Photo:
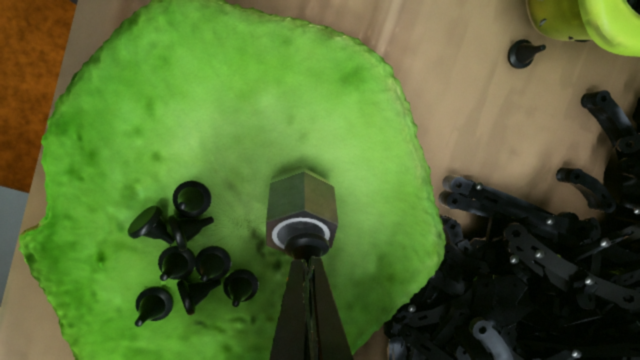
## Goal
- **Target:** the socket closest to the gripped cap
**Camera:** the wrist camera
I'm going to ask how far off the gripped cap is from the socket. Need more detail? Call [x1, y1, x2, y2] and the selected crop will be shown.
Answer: [240, 190, 340, 290]
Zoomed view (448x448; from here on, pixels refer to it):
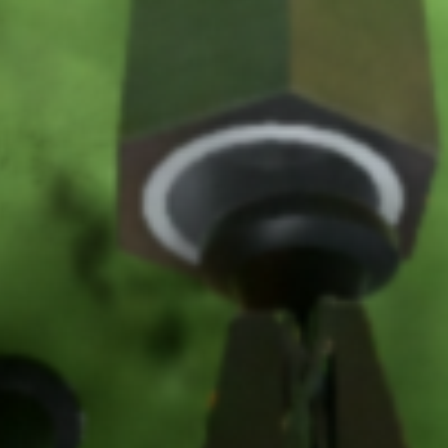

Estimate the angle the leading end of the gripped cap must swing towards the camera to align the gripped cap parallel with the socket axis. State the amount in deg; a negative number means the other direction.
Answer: -5.3

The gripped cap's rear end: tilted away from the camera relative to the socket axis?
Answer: Yes
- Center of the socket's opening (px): (273, 206)
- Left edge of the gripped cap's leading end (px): (198, 239)
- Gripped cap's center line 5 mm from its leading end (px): (300, 294)
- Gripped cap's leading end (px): (298, 236)
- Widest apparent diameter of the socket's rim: 216 px
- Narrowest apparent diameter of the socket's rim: 127 px

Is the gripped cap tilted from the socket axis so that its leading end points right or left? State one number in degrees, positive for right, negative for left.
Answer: -0.6
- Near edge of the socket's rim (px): (272, 138)
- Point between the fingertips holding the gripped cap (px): (304, 375)
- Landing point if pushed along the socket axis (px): (298, 206)
